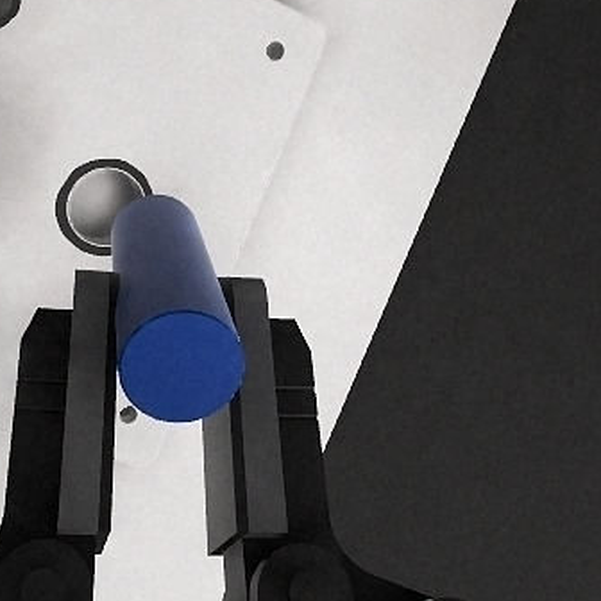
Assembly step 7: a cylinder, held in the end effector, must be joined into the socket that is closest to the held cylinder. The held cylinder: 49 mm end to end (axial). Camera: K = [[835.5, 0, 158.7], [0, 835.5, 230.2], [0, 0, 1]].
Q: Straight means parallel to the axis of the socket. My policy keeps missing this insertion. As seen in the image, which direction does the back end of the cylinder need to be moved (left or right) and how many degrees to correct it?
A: Right, 11.3 degrees
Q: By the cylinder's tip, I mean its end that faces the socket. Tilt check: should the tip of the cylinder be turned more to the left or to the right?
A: left
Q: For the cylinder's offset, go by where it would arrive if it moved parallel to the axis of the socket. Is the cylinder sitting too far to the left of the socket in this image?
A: No
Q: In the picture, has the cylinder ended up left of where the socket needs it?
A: No
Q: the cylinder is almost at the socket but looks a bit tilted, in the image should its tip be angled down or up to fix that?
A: its tip should be angled down.
